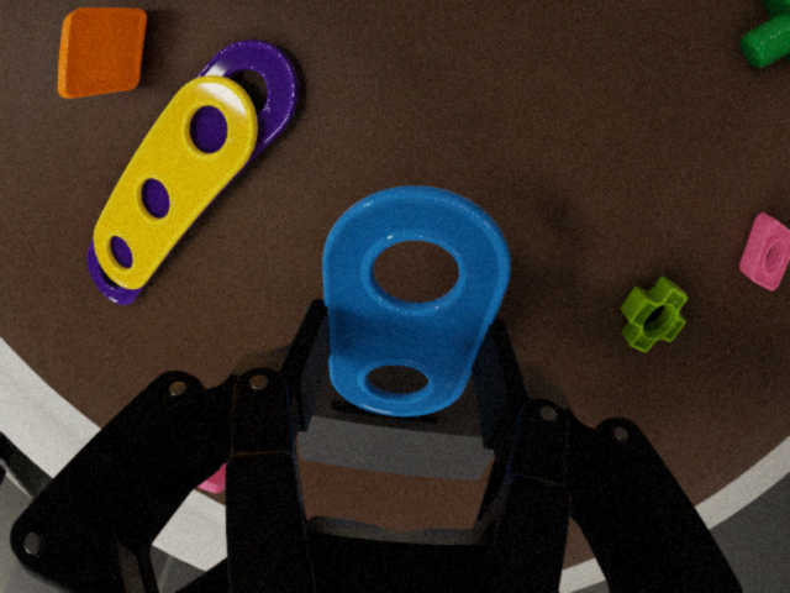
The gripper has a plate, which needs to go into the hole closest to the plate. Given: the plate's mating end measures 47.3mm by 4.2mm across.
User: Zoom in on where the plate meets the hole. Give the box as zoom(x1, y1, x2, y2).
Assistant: zoom(160, 90, 600, 530)
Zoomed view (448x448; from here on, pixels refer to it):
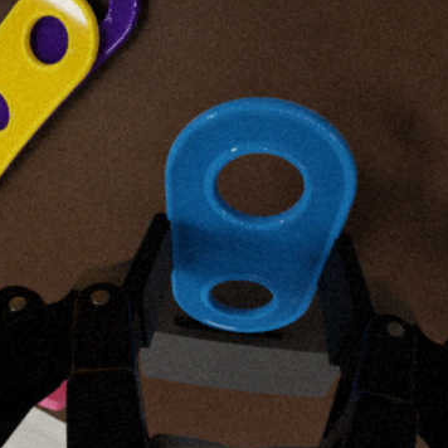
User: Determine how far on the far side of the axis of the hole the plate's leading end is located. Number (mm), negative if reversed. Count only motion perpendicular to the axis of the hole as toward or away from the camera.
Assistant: -4
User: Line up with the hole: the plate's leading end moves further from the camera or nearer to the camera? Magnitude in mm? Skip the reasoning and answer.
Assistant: Further, 4 mm
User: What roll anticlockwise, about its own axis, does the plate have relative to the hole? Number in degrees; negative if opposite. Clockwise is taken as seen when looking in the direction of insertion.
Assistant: +0.7
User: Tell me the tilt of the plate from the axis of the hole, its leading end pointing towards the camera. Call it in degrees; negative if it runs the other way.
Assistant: -10.9
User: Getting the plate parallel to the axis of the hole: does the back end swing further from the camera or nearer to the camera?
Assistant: Further
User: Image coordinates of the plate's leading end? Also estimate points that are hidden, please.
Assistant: (236, 328)
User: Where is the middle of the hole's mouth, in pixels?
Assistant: (228, 328)
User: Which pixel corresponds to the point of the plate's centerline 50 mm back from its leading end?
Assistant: (248, 254)
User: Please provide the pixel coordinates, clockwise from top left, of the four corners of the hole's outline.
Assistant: (175, 314), (283, 329), (283, 339), (172, 325)
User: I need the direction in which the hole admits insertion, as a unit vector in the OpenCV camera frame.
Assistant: [-0.12, 0.84, 0.53]
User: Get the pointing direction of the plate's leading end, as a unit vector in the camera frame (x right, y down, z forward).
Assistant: [-0.09, 0.73, 0.68]
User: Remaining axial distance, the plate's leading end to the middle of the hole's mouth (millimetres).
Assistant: 5 mm
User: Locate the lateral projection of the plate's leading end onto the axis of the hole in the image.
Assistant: (229, 321)
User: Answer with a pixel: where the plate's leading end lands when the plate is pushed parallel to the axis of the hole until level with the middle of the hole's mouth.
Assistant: (234, 335)
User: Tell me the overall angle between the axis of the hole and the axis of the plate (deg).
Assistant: 10.9 degrees
